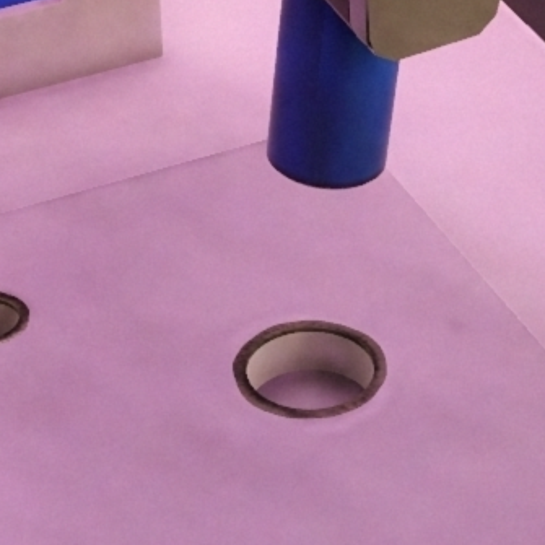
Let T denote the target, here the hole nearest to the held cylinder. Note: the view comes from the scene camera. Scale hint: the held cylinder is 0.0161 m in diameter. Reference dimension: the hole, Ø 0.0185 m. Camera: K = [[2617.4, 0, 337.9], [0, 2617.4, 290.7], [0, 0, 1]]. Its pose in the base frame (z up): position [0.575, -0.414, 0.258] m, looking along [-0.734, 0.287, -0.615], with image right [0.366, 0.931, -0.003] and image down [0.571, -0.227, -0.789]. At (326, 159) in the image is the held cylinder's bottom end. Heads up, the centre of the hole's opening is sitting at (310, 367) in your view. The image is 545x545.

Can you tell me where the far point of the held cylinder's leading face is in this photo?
(325, 127)
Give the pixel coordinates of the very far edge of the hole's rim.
(310, 327)
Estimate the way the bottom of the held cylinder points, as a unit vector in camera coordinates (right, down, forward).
[-0.10, 0.82, 0.56]
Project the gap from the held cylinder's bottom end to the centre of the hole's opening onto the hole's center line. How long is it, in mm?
44.8 mm
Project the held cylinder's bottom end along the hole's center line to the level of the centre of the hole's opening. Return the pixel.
(328, 418)
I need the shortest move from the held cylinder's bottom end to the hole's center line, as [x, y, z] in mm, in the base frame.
[-11.4, 1.7, 0.0]
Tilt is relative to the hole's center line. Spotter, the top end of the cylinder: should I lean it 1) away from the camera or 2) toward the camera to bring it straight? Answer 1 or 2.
2
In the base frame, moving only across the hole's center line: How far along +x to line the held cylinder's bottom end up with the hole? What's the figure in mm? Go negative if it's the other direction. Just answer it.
-11.4
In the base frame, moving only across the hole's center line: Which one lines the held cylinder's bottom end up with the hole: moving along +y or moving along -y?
+y
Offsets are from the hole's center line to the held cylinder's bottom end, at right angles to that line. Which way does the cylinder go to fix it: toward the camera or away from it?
Away from the camera, 11.2 mm.
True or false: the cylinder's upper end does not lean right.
false
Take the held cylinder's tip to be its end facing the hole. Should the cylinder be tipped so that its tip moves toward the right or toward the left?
Its tip should move toward the right.
